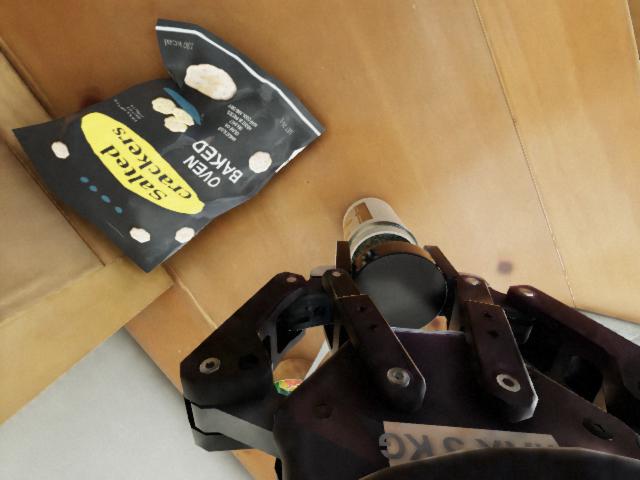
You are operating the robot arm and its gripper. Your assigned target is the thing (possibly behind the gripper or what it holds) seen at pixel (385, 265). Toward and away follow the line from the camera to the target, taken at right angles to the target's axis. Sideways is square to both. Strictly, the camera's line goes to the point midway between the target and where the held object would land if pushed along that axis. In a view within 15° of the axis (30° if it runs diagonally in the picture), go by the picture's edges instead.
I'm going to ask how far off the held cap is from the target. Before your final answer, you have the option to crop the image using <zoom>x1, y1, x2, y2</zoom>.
<zoom>320, 210, 470, 360</zoom>
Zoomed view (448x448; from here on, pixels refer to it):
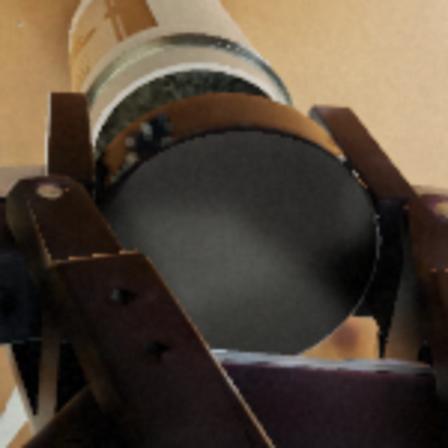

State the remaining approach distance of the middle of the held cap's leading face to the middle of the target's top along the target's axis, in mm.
18.9 mm

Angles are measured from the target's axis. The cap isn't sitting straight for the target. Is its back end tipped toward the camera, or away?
Away

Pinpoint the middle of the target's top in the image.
(194, 167)

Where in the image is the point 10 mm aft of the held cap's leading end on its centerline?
(227, 251)

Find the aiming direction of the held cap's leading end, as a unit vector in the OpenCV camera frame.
[0.04, -0.39, 0.92]

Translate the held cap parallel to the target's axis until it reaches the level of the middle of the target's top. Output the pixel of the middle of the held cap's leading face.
(197, 169)

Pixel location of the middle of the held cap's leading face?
(214, 216)

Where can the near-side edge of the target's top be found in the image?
(158, 69)

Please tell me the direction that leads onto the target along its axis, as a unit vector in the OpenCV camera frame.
[0.06, -0.32, 0.94]

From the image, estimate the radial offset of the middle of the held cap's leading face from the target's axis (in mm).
0.8 mm

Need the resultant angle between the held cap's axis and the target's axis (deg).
4°
